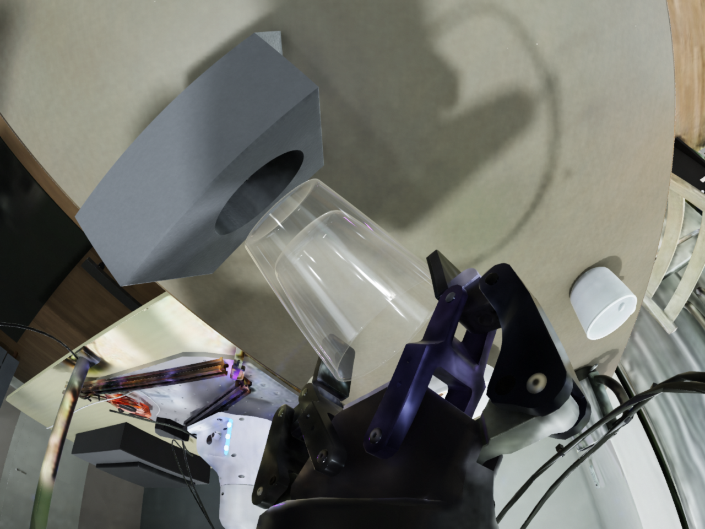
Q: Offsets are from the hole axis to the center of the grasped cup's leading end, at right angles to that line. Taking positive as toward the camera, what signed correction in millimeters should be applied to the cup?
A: +4.2 mm

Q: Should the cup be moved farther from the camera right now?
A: No

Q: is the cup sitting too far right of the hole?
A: yes
